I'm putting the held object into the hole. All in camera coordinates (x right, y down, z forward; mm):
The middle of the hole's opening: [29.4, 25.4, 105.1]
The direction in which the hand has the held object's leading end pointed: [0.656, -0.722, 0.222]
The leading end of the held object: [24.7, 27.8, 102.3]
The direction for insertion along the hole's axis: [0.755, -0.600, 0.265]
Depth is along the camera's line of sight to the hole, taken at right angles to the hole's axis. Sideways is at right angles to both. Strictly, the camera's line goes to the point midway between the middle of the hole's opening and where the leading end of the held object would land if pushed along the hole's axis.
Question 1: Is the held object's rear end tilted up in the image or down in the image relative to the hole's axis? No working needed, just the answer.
down
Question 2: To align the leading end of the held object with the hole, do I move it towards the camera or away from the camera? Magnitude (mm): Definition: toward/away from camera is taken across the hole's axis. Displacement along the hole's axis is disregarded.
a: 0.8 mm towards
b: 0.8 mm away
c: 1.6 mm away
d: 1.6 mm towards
c
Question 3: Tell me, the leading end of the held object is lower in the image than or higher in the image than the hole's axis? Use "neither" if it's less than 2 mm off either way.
neither
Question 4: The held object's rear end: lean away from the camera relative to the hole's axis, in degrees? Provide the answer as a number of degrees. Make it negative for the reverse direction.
5
